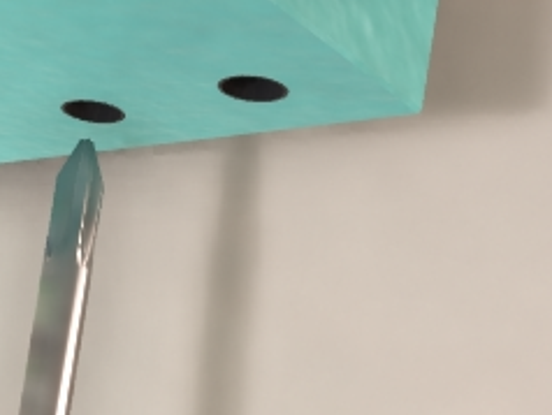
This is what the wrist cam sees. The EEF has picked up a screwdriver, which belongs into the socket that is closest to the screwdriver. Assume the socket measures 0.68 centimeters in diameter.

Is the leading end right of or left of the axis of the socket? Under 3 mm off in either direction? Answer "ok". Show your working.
Leading end at (87, 140), socket at (92, 111)
Gap along the axis ≈ 4.1 mm
Pushed straight in, it lands at (92, 106)
Its miss has a component of 1.3 px left
Scale that way ≈ 8.54 px/mm
Offset = 1.3 / 8.54 = 0.2 mm
Answer: ok
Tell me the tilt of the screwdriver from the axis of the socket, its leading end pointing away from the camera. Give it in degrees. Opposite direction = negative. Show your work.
Leading end at (87, 140)
20 mm back along its center line: (61, 305)
If it were straight, that would be at (60, 309)
The difference has a component of 3.2 px towards the camera
At about 1.74 px/mm, that's 3.2 / 1.74 = 1.8 mm
Its rear end leans asin(1.8 / 20) = 5° that way, so its leading end points away from the camera
Answer: +5
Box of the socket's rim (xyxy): [64, 101, 121, 122]
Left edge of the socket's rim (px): (64, 107)
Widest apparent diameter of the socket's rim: 58 px
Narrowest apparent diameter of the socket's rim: 19 px
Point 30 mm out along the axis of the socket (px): (53, 362)
